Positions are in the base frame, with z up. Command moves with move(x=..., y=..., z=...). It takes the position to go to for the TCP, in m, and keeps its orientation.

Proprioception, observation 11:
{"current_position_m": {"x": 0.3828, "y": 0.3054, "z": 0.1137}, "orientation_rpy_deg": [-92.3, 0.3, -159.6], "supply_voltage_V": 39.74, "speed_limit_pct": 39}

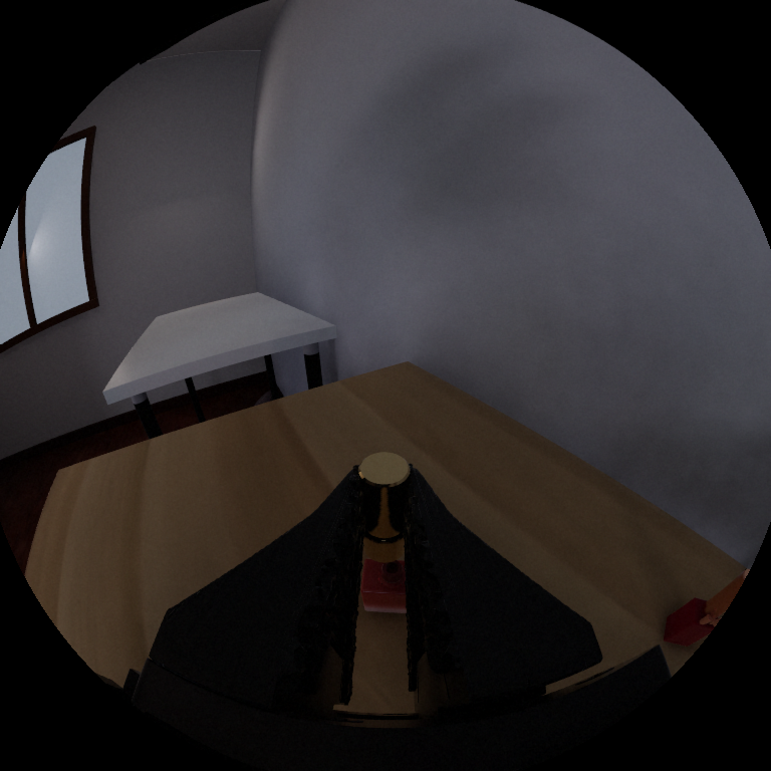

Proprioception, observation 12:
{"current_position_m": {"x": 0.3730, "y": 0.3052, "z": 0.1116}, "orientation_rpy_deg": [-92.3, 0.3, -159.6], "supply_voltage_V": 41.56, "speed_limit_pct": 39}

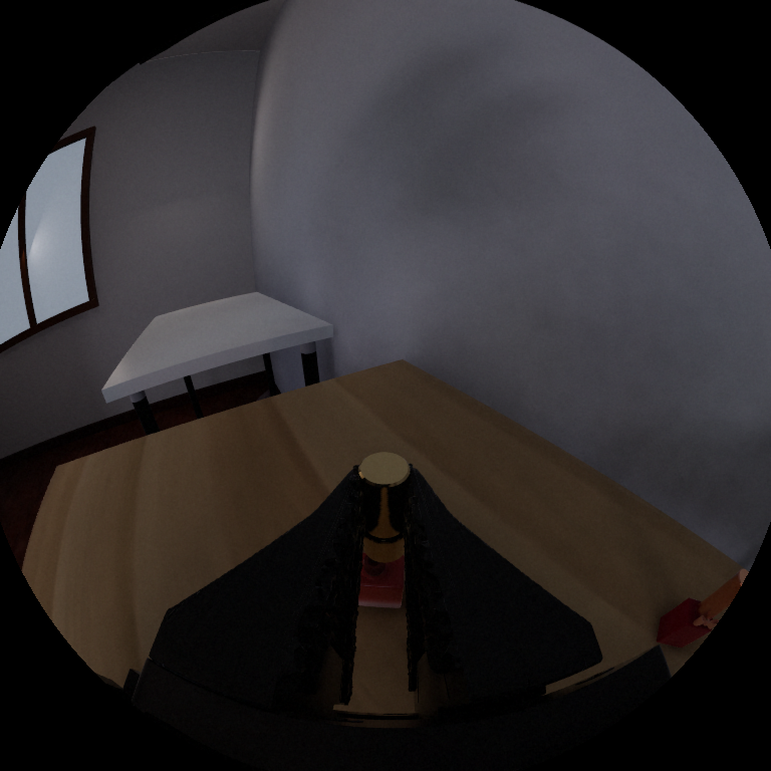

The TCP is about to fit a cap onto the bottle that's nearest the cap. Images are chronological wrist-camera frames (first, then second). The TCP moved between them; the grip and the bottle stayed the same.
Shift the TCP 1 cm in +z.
move(x=0.3730, y=0.3052, z=0.1216)

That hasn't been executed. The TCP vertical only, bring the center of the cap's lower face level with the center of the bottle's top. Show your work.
Now at {"x": 0.3730, "y": 0.3052, "z": 0.1116}
Move by {"x": 0.0000, "y": 0.0000, "z": -0.0326}
x: 0.3730 + 0.0000 = 0.3730
y: 0.3052 + 0.0000 = 0.3052
z: 0.1116 - 0.0326 = 0.0790
Answer: move(x=0.3730, y=0.3052, z=0.0790)
